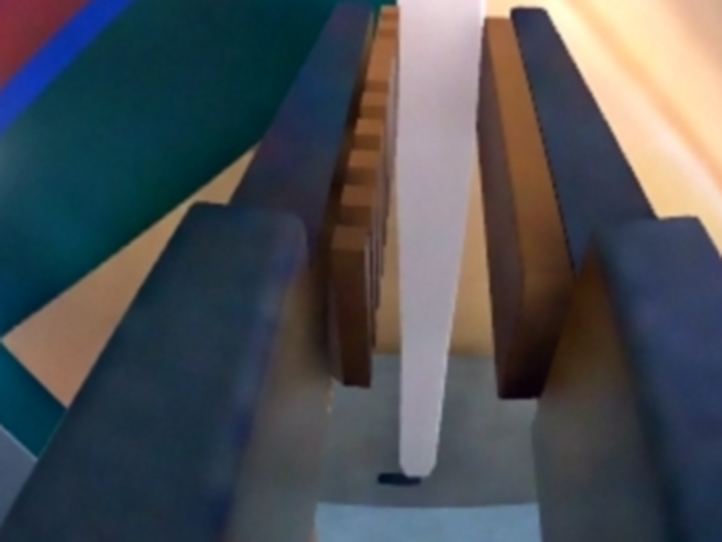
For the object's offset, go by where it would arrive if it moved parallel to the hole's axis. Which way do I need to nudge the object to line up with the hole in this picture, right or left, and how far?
Left, 3 mm
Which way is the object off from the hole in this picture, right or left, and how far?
Right, 3 mm
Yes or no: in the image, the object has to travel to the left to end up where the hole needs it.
Yes
